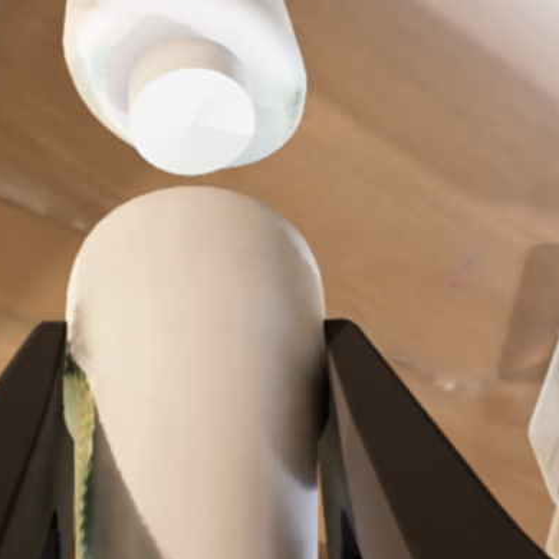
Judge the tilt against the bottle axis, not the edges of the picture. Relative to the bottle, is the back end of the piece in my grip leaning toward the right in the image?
No
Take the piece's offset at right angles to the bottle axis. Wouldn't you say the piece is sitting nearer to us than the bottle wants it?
Yes
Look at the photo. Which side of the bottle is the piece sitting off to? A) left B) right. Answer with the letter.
A
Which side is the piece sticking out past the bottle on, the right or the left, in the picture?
left
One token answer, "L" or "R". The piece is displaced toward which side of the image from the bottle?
L
